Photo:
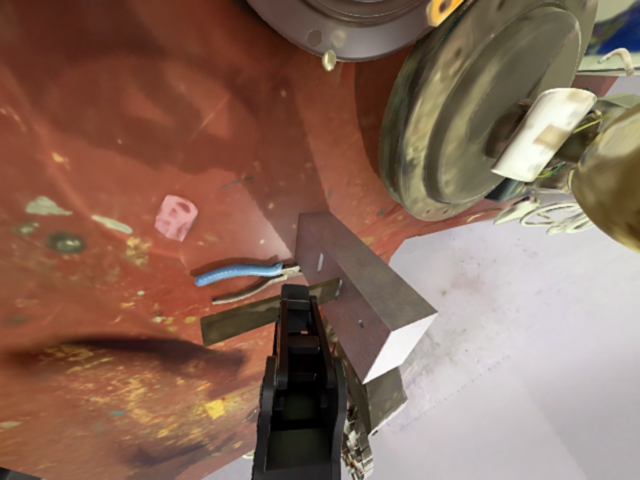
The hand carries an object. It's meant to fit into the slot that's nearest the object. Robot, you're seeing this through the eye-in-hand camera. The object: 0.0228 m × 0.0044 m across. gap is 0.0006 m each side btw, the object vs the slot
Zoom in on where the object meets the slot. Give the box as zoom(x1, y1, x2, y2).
zoom(200, 200, 370, 370)
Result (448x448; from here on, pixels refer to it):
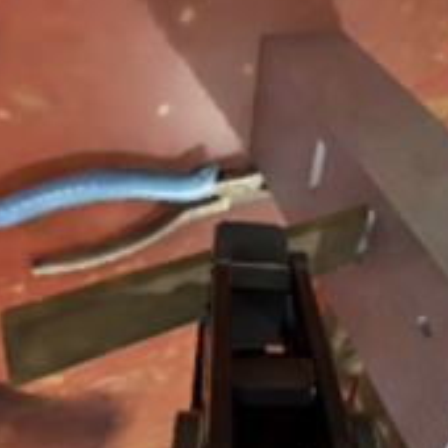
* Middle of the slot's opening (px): (362, 235)
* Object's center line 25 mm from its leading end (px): (290, 257)
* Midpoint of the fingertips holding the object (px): (239, 267)
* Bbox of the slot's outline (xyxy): [351, 202, 374, 267]
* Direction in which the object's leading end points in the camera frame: [0.83, -0.12, 0.55]
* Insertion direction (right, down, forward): [0.90, -0.11, 0.43]
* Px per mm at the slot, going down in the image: 3.2
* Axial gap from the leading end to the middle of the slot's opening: 3 mm
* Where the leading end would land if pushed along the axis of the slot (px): (367, 232)
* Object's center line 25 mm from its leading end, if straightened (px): (285, 253)
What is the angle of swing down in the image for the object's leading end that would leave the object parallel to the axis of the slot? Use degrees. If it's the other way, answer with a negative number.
3
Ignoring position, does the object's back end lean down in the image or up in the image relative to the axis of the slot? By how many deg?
3 deg down
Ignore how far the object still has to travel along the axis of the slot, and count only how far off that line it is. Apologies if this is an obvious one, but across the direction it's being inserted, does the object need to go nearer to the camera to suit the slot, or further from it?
further
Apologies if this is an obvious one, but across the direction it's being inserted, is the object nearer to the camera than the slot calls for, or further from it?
nearer
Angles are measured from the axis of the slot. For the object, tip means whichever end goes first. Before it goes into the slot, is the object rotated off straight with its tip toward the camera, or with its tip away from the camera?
It's rotated with its tip away from the camera.
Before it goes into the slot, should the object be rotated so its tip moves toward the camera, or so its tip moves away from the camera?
It should be rotated so its tip moves toward the camera.
